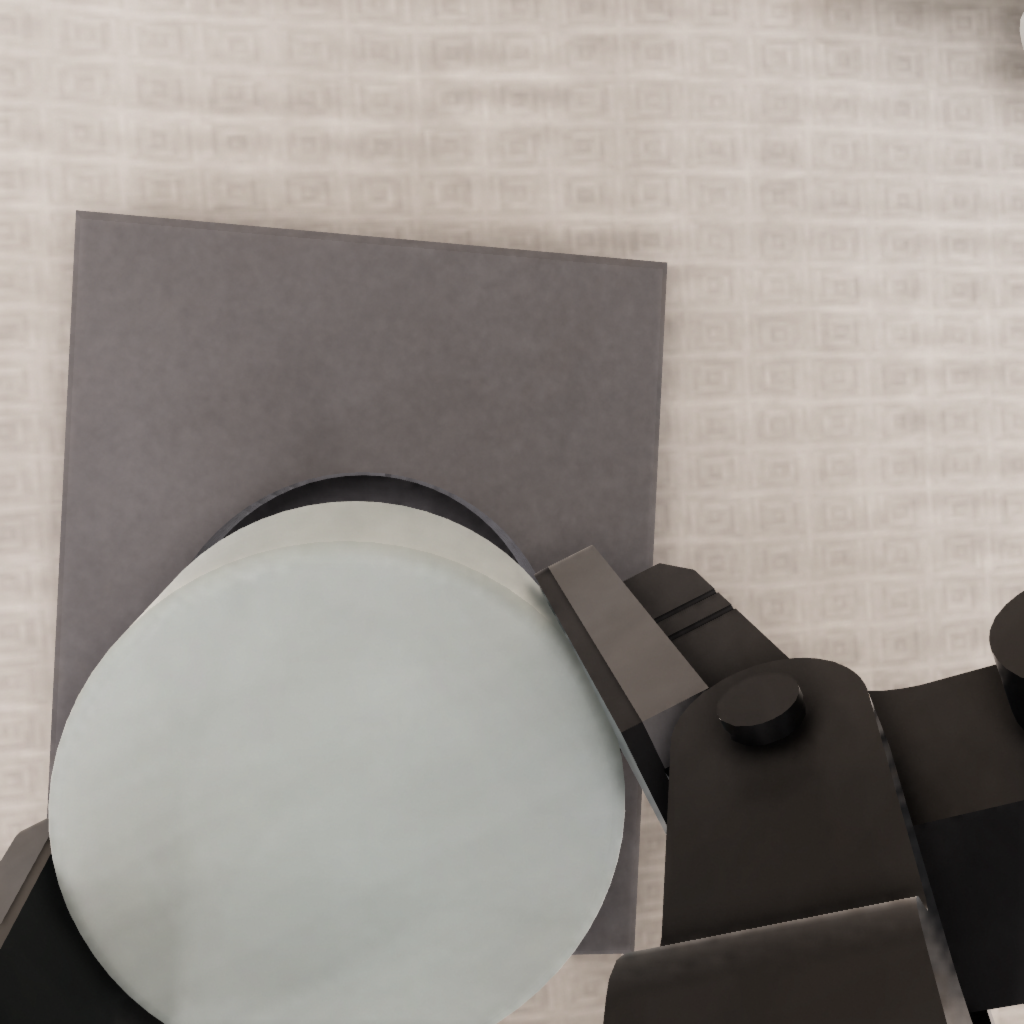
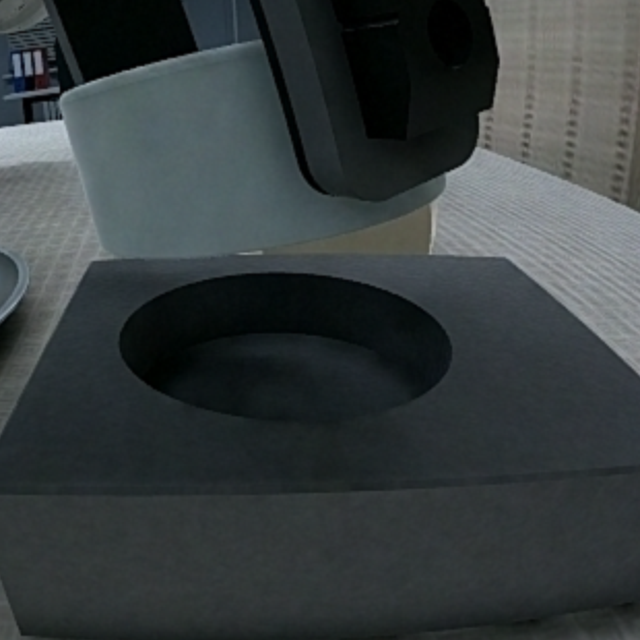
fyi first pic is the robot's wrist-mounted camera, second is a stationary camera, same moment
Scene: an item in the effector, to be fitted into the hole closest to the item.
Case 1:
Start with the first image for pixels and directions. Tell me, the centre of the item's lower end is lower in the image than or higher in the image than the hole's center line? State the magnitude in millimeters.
lower, 2.5 mm
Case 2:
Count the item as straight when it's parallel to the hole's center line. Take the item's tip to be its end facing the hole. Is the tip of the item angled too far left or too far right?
Too far right
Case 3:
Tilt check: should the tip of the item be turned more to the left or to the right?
left
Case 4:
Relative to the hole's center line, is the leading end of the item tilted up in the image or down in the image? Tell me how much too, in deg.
up, 10 degrees
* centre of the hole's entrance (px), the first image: (363, 672)
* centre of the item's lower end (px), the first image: (357, 726)
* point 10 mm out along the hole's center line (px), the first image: (362, 686)
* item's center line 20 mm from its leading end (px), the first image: (347, 814)
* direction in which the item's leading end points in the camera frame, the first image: [-0.11, -0.18, 0.98]
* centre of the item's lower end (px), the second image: (270, 199)
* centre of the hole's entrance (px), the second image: (286, 328)
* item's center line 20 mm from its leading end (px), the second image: (241, 66)
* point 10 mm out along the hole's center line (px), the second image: (287, 269)
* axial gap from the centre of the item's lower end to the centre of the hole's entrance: 20.9 mm
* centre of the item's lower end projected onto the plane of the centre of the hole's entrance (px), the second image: (270, 328)
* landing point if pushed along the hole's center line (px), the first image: (359, 691)
